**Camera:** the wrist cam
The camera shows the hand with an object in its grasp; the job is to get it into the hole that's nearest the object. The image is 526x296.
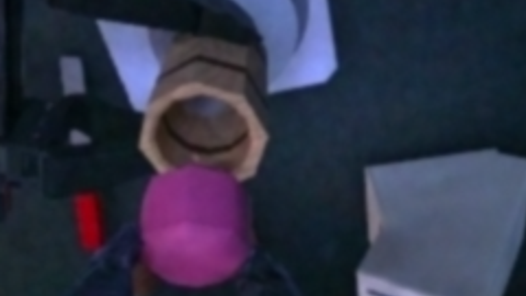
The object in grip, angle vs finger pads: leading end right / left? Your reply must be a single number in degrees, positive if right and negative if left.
0

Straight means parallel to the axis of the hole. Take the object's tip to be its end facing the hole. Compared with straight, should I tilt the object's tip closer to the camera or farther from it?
Farther from the camera.

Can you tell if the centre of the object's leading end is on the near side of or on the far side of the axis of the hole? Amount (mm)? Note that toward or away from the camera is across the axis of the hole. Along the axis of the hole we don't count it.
Near side, 9.8 mm

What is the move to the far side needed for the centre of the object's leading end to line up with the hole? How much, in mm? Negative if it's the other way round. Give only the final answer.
9.8
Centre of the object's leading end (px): (198, 185)
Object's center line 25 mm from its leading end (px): (192, 269)
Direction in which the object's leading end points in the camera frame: [0.01, -0.78, 0.63]
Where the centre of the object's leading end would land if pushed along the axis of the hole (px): (210, 117)
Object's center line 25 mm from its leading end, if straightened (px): (186, 252)
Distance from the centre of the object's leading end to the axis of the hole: 9.9 mm
